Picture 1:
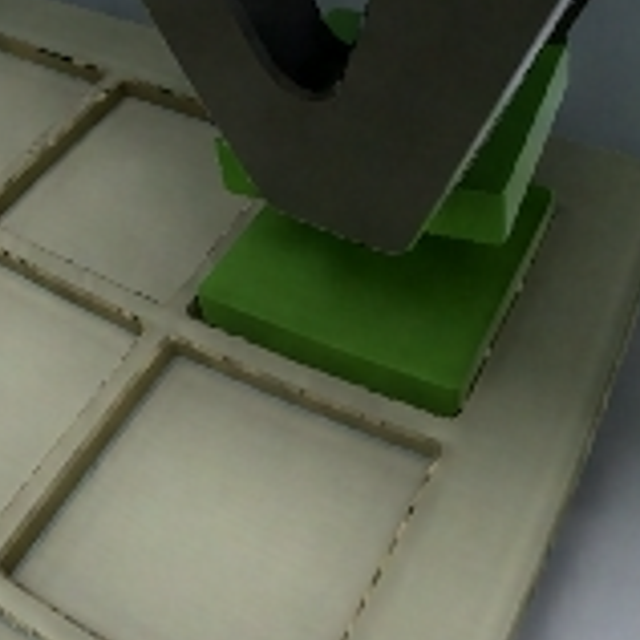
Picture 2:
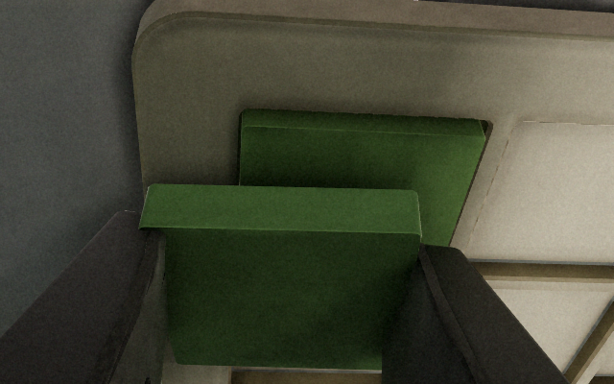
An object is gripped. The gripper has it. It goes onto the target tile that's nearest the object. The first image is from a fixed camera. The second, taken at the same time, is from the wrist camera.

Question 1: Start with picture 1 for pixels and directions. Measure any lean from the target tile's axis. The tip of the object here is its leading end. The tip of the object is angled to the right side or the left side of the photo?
It is angled to the right side.
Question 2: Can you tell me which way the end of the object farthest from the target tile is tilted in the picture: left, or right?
Left
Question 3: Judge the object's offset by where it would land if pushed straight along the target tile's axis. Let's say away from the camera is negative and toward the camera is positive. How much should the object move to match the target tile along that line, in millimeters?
+6.8 mm
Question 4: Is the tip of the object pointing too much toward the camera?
Yes
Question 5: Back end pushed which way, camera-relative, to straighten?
Toward the camera.
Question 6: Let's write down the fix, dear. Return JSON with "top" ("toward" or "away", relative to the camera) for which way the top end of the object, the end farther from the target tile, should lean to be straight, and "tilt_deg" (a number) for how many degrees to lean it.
{"top": "toward", "tilt_deg": 5}
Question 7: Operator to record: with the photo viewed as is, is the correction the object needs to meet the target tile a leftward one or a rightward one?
Leftward
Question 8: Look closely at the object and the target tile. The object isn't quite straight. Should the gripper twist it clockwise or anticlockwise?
clockwise
